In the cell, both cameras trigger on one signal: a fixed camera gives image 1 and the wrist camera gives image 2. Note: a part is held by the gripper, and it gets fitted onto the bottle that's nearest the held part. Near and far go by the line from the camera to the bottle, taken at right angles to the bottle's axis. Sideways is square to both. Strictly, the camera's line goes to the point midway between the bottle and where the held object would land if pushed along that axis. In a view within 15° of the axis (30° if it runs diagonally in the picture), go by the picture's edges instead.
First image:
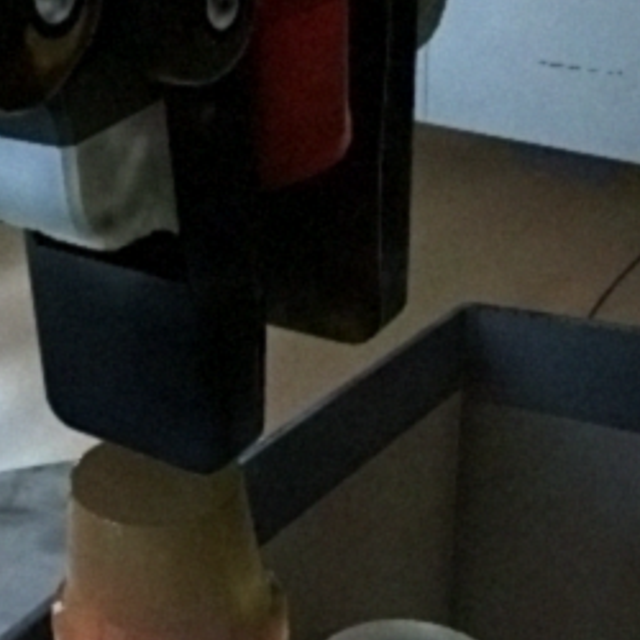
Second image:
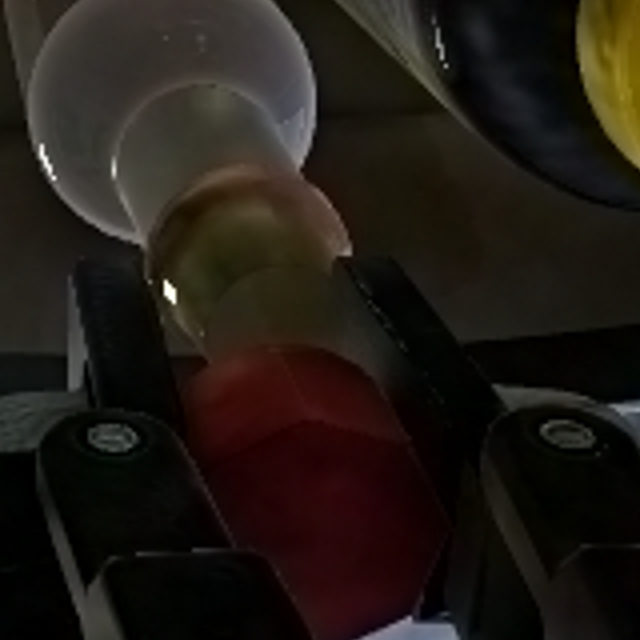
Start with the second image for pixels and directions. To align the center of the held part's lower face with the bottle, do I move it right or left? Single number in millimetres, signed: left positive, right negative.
-5.8
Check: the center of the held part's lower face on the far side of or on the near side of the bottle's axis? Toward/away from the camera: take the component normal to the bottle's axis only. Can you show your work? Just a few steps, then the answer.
The second image: leading end at (275, 455), bottle at (281, 334)
The first image: leading end at (218, 146), bottle at (153, 474)
Let g be the gap along the axis, d the offset away from the second image's camera, and s the offset to the right in the second image
s ≈ -5.8 mm
In the second image it looks 10.0 mm out along the axis: 0.49 g + 0.87 d + 0.03 s = 10.0
In the first image it looks 30.4 mm out along the axis: 0.82 g + 0.13 d - 0.56 s = 30.4
Solving: g = 34.3 mm, d = -7.6 mm
Answer: Near side
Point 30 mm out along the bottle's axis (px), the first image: (129, 216)
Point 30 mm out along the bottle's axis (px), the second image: (348, 470)
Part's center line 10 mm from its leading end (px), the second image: (299, 512)
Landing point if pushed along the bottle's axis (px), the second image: (211, 300)
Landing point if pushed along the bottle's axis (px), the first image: (235, 447)
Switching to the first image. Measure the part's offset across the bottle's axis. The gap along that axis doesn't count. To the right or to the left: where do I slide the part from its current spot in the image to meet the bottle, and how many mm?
To the left, 8.7 mm
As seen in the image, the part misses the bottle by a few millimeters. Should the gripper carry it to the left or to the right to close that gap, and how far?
To the left, 8.7 mm
